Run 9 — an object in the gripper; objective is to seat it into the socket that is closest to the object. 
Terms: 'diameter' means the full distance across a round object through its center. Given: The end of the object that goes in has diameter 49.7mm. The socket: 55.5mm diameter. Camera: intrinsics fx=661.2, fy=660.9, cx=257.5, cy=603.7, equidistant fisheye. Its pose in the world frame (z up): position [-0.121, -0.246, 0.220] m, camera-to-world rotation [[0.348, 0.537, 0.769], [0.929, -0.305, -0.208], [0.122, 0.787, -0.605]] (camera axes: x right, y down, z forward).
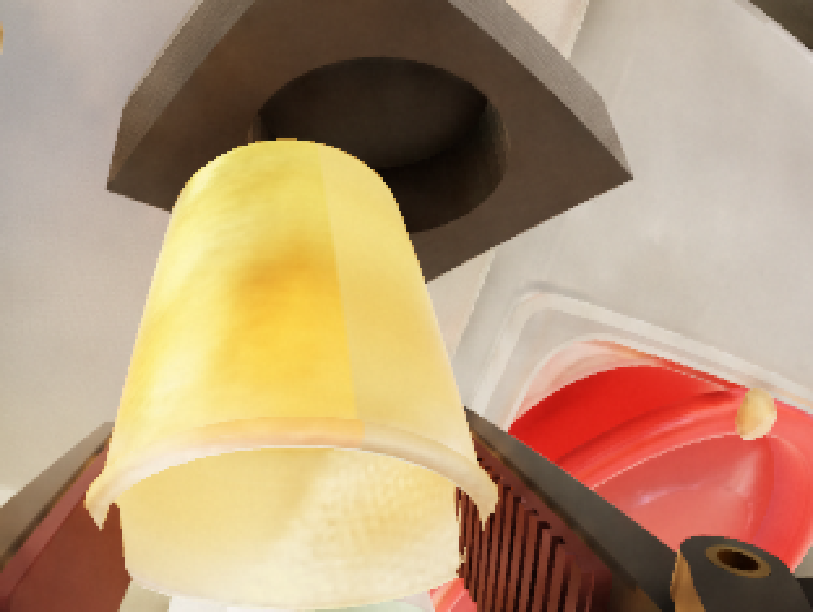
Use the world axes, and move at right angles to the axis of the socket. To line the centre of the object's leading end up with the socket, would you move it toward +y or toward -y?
+y
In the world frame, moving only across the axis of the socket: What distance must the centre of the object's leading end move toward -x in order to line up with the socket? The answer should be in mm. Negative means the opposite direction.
-2.1
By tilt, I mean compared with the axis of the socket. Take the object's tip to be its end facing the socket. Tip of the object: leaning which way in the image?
Left
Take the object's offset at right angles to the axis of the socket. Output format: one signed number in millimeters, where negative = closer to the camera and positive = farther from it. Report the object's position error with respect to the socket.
3.3
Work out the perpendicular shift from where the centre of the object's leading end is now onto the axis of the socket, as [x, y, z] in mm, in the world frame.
[2.1, 19.1, 5.6]
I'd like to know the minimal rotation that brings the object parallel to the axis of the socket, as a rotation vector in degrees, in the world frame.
[5, 10, 1]
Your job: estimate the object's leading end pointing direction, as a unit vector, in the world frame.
[-0.27, 0.23, -0.94]
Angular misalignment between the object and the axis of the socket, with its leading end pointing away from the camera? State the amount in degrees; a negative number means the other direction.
10.4
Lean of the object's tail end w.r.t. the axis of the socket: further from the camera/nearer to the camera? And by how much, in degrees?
10.4° nearer
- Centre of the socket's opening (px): [378, 158]
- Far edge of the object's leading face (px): [294, 302]
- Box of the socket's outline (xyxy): [245, 57, 510, 236]
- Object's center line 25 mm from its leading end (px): [288, 313]
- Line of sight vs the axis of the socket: 43.9°
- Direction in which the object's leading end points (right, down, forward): [0.01, -0.95, 0.31]
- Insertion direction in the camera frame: [0.03, -0.99, 0.13]
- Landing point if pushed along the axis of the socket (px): [286, 170]
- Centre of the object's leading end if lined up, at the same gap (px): [384, 216]
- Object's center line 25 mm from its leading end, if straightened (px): [284, 328]
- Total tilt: 10.7°
